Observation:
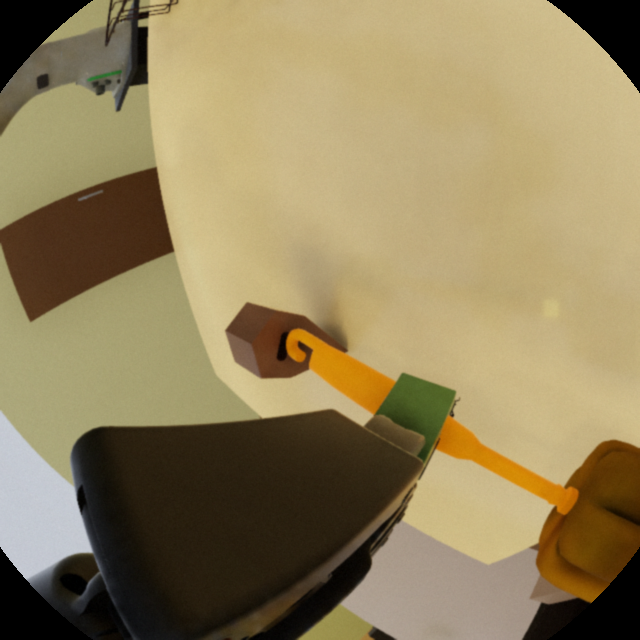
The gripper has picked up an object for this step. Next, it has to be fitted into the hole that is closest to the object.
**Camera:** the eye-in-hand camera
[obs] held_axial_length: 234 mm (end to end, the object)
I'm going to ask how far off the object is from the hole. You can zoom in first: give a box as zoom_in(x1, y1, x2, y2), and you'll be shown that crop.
zoom_in(240, 270, 380, 410)
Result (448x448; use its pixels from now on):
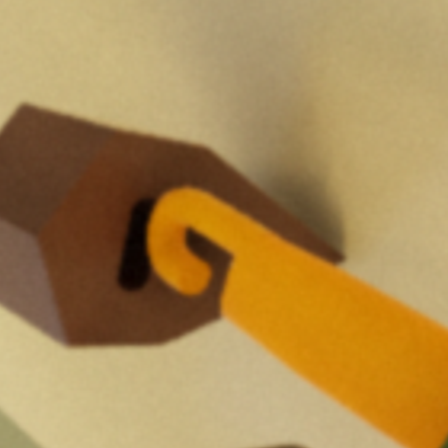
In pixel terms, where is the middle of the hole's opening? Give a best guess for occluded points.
(140, 244)
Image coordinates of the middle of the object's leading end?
(157, 217)
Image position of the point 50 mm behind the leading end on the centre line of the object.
(362, 348)
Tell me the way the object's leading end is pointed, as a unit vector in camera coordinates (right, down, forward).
[-0.64, -0.32, 0.70]
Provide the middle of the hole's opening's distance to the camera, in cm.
15.6 cm
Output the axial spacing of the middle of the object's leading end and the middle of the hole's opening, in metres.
0.003 m
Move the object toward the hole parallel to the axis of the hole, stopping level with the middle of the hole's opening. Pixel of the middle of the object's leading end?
(147, 213)
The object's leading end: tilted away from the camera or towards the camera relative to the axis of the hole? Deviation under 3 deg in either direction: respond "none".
none
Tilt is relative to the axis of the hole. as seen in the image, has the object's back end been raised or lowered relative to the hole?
it's been lowered.
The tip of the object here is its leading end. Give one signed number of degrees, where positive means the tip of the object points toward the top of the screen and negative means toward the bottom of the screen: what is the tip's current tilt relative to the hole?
8
